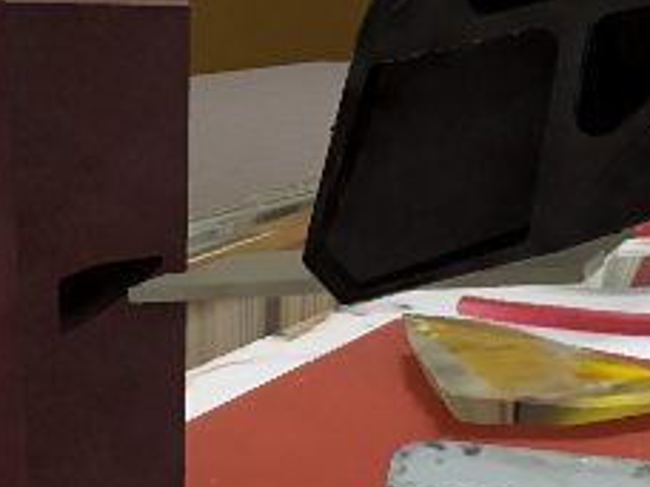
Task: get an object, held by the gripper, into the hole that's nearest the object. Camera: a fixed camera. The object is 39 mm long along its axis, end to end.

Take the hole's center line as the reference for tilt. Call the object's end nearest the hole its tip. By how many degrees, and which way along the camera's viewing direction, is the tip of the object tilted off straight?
10° away from the camera
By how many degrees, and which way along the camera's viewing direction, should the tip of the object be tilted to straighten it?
10° toward the camera
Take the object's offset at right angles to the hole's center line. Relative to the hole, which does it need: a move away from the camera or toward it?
away
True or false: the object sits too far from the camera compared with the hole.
False
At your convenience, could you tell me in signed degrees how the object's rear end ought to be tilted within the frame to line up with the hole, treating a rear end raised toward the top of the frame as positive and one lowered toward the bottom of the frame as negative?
-7°
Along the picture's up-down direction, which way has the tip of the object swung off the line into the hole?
Downward
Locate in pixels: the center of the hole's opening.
(115, 282)
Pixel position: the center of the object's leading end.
(183, 274)
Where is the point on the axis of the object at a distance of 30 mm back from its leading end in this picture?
(494, 256)
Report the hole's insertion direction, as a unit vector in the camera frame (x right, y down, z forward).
[-0.89, -0.15, 0.42]
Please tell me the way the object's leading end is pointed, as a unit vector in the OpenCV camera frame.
[-0.81, -0.04, 0.59]
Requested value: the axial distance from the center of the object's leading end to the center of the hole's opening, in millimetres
7.8 mm
